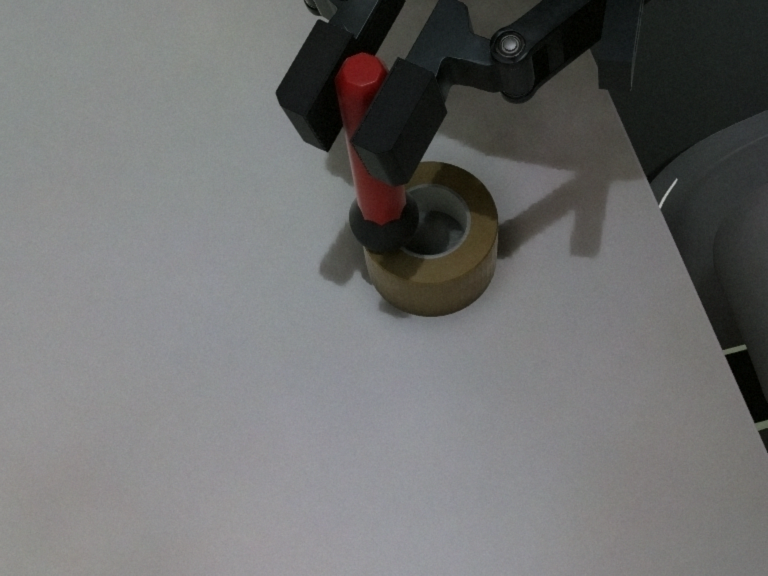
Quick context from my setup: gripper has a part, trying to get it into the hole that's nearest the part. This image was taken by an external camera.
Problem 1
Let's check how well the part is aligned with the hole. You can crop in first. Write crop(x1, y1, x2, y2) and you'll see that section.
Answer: crop(250, 0, 560, 310)
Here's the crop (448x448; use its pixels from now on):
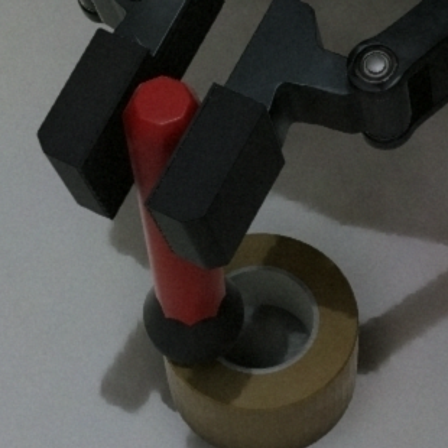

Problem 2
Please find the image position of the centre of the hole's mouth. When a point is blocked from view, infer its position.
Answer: (258, 318)

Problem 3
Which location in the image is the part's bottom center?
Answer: (194, 319)

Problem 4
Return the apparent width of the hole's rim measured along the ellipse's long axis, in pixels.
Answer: 111 px

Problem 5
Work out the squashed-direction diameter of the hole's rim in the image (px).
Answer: 98 px

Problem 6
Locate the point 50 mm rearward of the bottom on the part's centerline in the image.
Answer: (168, 144)

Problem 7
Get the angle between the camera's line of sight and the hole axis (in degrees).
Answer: 27°

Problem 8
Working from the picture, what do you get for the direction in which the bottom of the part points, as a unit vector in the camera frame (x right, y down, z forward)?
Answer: [0.07, 0.41, 0.91]

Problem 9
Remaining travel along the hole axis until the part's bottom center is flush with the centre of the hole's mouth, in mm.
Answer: 1.6 mm

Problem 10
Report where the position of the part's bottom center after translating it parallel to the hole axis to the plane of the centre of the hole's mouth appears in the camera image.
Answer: (195, 324)

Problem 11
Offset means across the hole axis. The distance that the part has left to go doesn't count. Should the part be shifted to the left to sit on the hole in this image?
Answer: No

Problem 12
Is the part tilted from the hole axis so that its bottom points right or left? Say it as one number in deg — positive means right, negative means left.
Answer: 0

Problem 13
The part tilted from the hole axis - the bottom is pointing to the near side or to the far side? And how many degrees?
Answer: Near side, 1°

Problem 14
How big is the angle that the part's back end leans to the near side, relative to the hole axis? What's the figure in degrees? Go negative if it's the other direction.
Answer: -1

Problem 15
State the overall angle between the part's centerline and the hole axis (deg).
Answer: 1°
